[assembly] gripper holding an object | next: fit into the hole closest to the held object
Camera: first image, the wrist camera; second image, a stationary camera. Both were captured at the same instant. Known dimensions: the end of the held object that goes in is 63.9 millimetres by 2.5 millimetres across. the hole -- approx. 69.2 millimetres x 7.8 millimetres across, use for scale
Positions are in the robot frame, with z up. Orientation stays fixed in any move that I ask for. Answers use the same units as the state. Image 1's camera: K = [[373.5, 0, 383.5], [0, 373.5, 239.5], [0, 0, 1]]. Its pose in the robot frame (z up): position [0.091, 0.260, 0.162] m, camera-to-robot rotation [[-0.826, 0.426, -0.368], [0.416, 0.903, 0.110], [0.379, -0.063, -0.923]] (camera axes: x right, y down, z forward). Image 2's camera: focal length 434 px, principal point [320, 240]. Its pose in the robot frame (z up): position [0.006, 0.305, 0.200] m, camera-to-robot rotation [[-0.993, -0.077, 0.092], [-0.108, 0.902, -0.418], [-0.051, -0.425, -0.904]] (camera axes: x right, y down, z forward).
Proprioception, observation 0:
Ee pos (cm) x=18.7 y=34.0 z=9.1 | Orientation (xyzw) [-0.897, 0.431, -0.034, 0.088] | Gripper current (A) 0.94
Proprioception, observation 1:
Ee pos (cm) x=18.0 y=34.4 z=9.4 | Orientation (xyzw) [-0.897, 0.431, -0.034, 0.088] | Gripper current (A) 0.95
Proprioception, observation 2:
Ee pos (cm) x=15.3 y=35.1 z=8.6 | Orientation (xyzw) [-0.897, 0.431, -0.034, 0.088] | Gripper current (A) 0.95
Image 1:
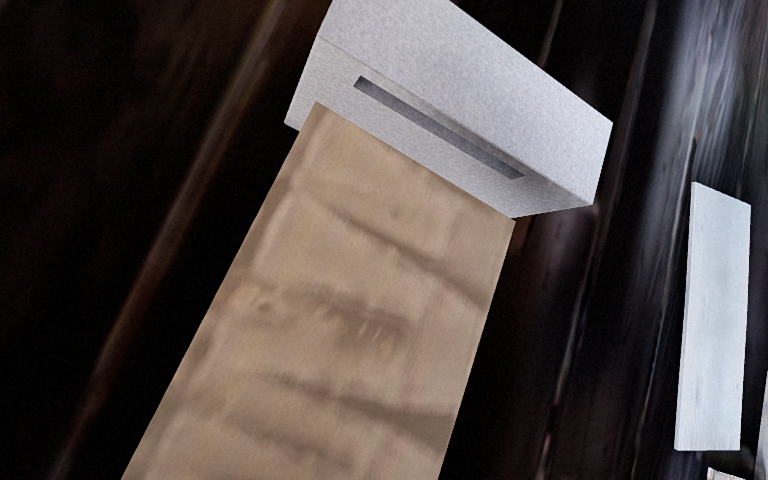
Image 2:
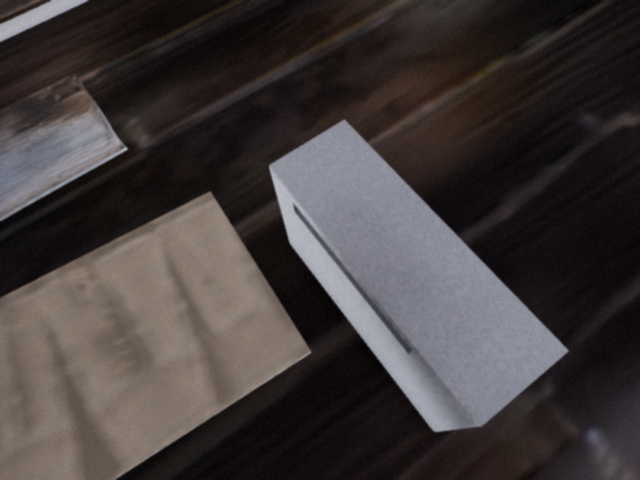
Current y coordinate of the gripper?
35.1 cm
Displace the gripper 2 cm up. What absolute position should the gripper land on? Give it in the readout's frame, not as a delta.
x=15.3 y=35.1 z=10.6
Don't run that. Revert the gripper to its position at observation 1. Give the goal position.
x=18.0 y=34.4 z=9.4
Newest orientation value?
[-0.897, 0.431, -0.034, 0.088]
